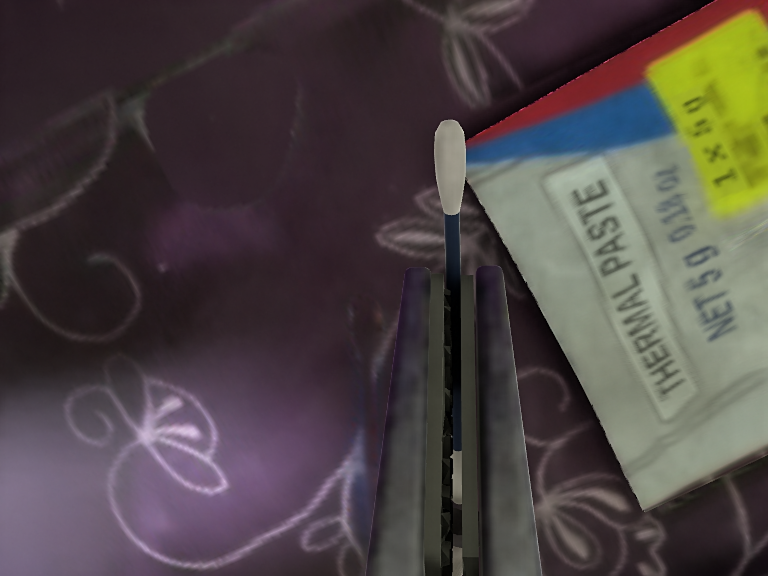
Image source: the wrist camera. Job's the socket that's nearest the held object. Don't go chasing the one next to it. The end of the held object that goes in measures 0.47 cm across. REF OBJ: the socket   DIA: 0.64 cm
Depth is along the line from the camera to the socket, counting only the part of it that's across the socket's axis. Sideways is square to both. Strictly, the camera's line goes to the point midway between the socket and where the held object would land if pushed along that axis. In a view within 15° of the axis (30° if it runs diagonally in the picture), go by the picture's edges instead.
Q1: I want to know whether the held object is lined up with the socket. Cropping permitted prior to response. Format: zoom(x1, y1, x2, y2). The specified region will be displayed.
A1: zoom(400, 366, 610, 576)
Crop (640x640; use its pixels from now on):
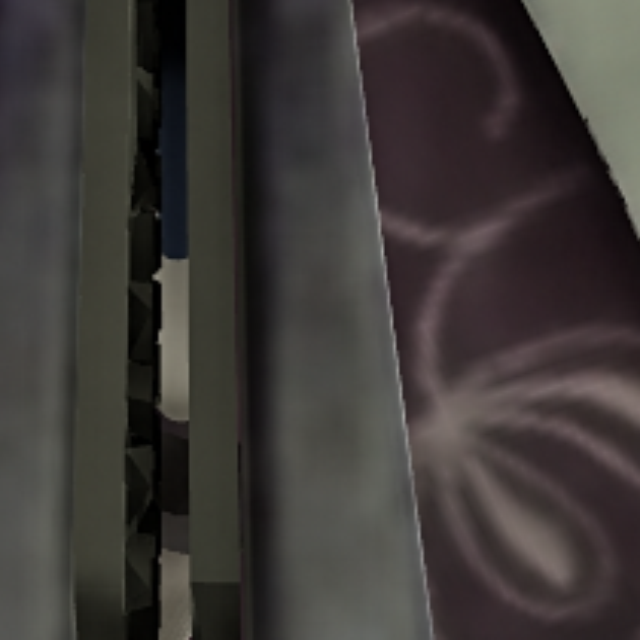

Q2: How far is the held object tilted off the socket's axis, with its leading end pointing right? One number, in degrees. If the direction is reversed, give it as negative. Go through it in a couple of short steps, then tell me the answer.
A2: Leading end at (181, 412)
30 mm back along its center line: (172, 60)
If it were straight, that would be at (370, 82)
The difference has a component of 181.1 px left
At about 17.76 px/mm, that's 181.1 / 17.76 = 10.2 mm
Its tail end leans asin(10.2 / 30) = 20° that way, so its leading end points right
=> 20

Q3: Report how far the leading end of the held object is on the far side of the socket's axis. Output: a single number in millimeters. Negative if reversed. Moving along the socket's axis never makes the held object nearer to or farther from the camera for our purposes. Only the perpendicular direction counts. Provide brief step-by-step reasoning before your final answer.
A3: Leading end at (181, 412), socket at (172, 473)
Gap along the axis ≈ 1.6 mm
Pushed straight in, it lands at (172, 428)
Its miss has a component of 38.3 px farther from the camera
Scale that way ≈ 11.41 px/mm
Offset = 38.3 / 11.41 = 3.4 mm
=> 3.4
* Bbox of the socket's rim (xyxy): [125, 432, 219, 516]
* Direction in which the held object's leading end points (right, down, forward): [0.07, 0.80, 0.59]
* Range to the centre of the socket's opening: 18.1 cm
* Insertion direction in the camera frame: [-0.31, 0.76, 0.57]
